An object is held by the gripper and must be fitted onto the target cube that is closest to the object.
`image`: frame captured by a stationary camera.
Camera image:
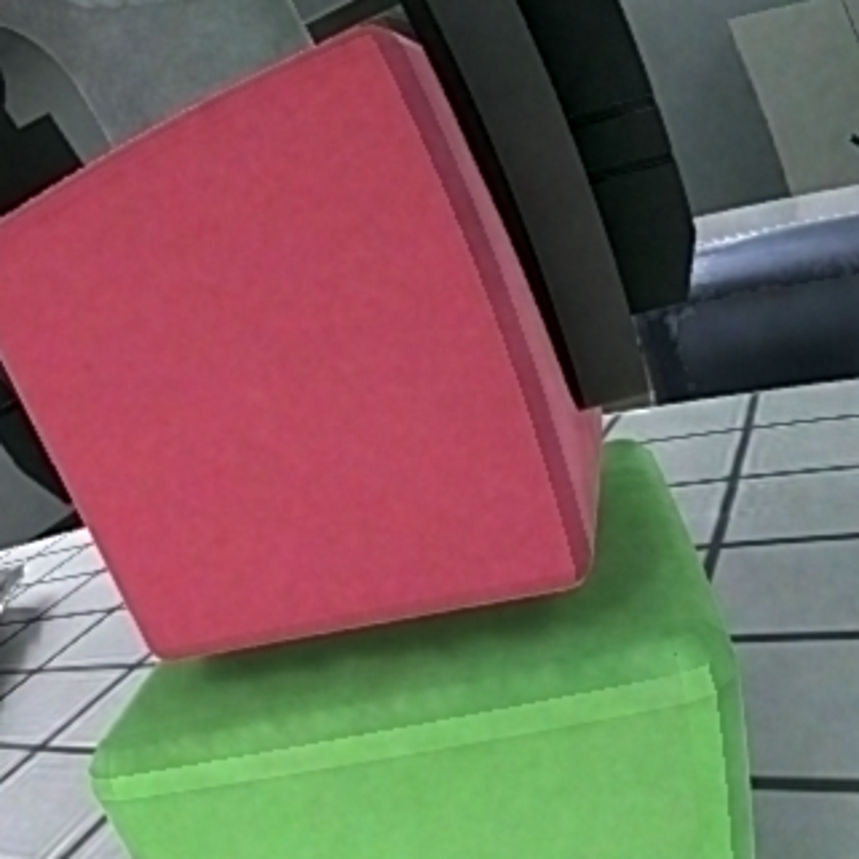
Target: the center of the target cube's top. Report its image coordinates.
(405, 564)

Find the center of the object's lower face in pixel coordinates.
(406, 532)

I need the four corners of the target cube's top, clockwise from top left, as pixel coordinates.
(243, 535), (636, 426), (720, 632), (72, 760)

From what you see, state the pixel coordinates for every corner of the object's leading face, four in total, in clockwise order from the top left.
(297, 501), (607, 424), (595, 593), (149, 672)

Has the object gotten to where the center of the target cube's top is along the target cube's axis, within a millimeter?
no

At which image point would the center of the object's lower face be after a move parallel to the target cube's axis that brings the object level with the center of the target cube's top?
(416, 562)

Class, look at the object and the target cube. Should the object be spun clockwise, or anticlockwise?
anticlockwise

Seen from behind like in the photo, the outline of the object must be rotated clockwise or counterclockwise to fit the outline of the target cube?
counterclockwise

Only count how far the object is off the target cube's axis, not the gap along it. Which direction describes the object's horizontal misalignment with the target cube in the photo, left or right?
Right

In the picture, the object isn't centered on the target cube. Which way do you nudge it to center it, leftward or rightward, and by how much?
Leftward, 1 mm

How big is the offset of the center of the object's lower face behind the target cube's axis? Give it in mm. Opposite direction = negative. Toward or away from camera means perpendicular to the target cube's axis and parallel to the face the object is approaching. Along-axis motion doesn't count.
-1

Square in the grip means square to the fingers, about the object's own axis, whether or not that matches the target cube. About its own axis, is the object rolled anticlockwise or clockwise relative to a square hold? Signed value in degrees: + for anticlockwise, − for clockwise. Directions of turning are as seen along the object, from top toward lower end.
-7

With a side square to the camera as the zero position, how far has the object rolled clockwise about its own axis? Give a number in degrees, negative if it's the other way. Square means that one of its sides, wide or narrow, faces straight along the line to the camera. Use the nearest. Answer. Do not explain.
21

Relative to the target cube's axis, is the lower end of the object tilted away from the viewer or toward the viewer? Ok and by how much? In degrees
away, 1°
